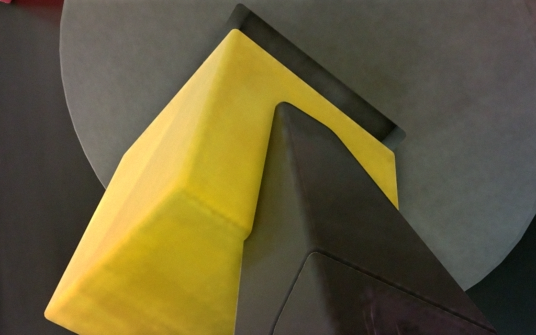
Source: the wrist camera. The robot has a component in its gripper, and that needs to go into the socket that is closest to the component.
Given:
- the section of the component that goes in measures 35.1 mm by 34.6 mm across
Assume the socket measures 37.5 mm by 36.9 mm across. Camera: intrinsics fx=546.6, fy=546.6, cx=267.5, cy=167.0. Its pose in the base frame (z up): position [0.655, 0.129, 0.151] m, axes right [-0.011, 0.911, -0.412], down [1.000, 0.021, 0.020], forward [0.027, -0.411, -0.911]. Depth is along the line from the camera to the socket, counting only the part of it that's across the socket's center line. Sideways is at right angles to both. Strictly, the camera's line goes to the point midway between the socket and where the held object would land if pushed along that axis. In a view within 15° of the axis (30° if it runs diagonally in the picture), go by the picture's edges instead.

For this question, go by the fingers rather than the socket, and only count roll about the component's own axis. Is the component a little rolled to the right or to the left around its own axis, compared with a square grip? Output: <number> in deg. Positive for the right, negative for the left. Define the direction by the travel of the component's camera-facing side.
-1
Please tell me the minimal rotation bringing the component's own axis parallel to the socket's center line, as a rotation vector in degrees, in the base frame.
[10, -11, -6]
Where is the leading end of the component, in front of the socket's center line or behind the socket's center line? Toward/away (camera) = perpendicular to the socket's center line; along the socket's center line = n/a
In front
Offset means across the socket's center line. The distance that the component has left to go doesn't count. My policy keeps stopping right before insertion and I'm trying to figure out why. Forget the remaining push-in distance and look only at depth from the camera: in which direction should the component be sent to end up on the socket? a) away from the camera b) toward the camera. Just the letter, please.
a
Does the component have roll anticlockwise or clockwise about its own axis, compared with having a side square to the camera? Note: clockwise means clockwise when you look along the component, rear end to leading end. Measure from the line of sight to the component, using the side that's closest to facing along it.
Clockwise
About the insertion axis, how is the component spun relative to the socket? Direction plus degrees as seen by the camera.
CW 9°
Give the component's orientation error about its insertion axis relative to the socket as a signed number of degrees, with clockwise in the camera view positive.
9°
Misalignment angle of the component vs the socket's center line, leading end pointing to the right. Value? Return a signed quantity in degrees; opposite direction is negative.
-16
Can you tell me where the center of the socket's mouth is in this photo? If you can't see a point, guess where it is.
(270, 138)
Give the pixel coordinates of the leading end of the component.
(254, 152)
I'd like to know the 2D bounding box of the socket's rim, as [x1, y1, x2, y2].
[157, 0, 409, 247]
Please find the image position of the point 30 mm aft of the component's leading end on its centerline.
(222, 294)
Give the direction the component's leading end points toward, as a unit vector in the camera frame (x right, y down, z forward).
[0.12, -0.66, 0.74]
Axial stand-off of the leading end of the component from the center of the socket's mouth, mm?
8.9 mm
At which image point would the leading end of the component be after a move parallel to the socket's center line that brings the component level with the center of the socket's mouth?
(272, 129)
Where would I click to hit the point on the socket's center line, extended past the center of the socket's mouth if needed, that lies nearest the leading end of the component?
(252, 161)
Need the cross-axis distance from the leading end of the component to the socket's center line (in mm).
2.1 mm
